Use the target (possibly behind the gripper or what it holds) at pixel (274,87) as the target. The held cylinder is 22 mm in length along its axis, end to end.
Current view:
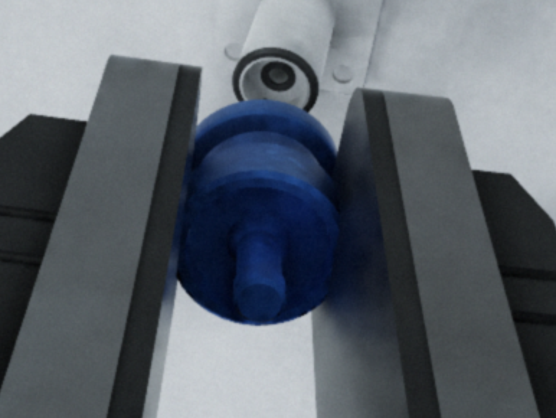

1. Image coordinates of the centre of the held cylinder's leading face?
(258, 171)
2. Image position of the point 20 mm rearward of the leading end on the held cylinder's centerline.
(260, 286)
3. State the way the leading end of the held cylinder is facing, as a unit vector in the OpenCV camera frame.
[0.00, -0.42, 0.91]
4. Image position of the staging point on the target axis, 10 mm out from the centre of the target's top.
(256, 147)
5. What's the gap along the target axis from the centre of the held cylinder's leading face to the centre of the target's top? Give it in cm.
1.0 cm
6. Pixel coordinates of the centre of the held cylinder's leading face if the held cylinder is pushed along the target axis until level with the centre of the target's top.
(276, 109)
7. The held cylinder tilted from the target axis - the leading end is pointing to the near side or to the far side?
far side
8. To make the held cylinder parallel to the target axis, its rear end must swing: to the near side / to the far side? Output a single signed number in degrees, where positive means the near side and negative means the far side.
-15
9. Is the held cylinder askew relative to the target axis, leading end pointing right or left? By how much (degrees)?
left, 7°
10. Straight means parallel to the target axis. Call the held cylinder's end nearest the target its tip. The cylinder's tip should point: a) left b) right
b
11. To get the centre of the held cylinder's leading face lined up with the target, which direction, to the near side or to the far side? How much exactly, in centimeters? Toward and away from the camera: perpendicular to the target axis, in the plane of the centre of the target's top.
near side, 0.2 cm
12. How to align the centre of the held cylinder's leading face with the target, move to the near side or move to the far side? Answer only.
near side
